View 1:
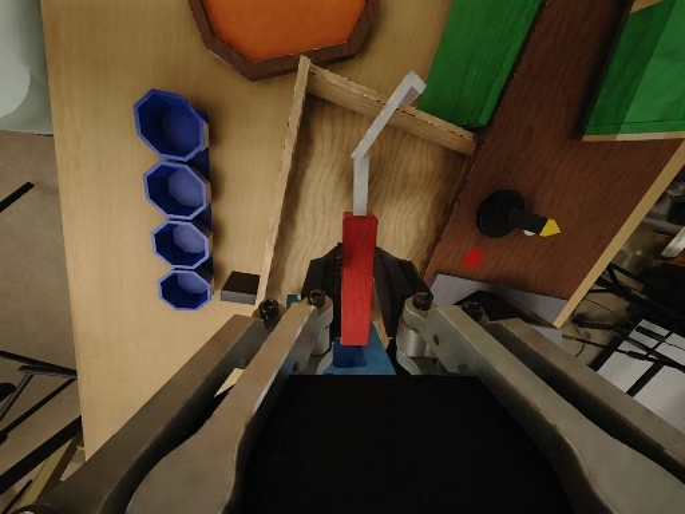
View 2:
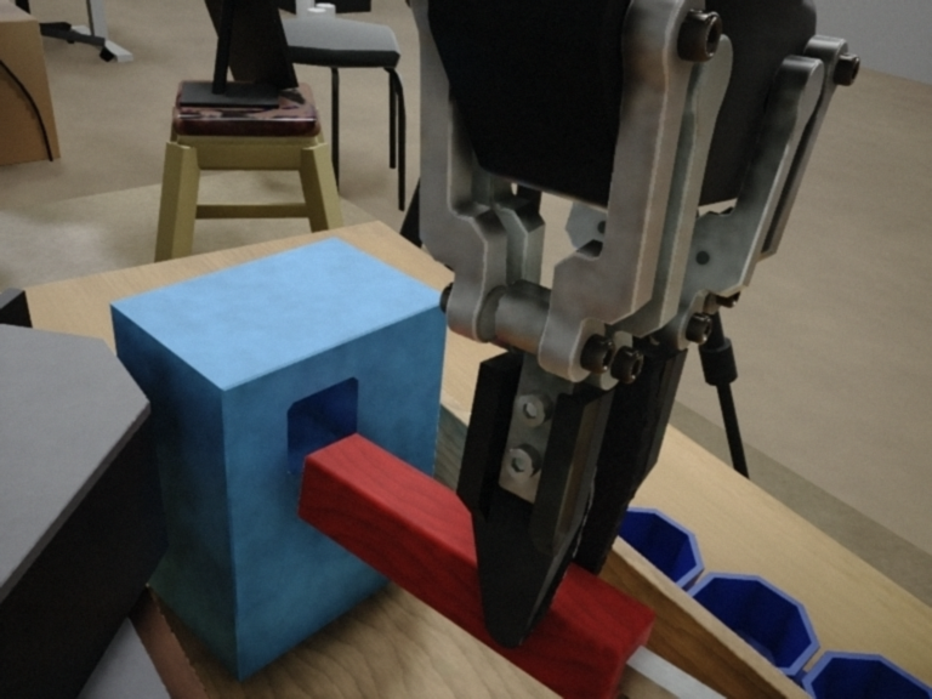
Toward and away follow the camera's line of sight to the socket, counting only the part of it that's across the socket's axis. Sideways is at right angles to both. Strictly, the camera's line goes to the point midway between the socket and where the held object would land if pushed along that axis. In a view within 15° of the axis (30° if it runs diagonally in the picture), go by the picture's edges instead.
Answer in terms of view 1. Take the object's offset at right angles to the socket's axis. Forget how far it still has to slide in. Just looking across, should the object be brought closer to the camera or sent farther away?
closer

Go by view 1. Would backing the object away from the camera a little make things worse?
Yes

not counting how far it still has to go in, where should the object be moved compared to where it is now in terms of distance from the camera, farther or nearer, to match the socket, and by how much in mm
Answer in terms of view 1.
nearer, 9 mm

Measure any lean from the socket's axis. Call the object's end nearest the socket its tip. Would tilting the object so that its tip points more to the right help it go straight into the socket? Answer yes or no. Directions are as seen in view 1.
no

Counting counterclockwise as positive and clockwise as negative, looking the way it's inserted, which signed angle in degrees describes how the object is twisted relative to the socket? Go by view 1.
-8°

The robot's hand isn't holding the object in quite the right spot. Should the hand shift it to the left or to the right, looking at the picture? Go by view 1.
It should shift it to the left.

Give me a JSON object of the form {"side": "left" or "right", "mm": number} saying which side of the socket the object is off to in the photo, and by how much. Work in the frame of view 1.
{"side": "right", "mm": 2}

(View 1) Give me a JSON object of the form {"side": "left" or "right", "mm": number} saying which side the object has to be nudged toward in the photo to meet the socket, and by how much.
{"side": "left", "mm": 2}
